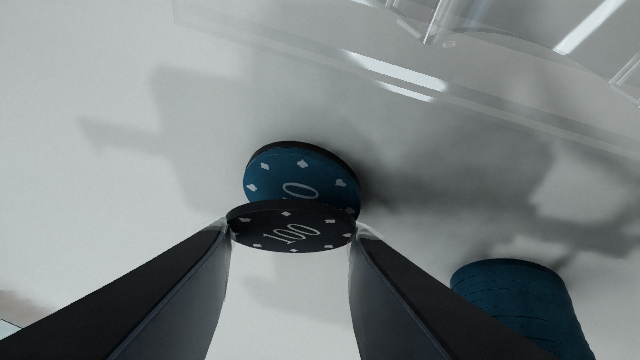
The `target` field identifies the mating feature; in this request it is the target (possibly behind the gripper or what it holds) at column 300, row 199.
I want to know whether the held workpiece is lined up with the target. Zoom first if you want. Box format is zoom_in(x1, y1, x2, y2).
zoom_in(180, 90, 390, 300)
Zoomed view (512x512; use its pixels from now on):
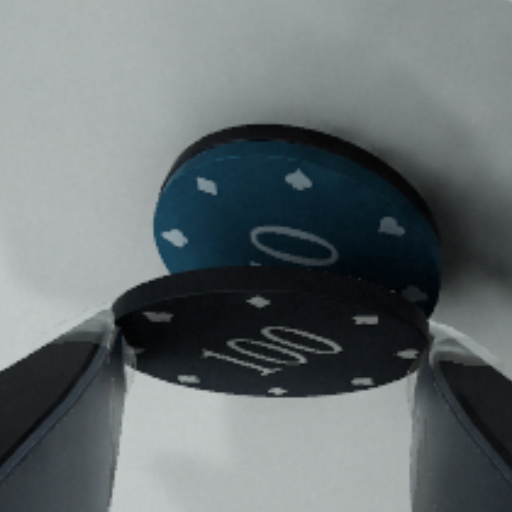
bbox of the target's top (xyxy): [151, 156, 439, 355]
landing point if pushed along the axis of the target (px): x=295, y=259

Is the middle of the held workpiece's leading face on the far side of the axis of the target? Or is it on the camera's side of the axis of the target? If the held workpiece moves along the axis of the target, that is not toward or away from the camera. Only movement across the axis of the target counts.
camera's side

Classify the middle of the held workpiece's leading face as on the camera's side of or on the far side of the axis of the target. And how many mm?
camera's side, 1.6 mm
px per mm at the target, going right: 7.7
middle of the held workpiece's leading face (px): x=270, y=329
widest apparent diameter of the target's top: 298 px
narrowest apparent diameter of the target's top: 183 px
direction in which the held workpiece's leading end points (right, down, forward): [0.02, -0.89, 0.45]
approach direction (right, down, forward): [0.23, -0.71, 0.66]

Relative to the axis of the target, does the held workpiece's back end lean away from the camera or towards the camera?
away

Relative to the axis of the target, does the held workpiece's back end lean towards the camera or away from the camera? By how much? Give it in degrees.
away, 13°
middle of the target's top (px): x=293, y=266

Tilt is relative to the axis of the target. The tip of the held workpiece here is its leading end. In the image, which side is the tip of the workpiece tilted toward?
Left
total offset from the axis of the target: 1.6 mm
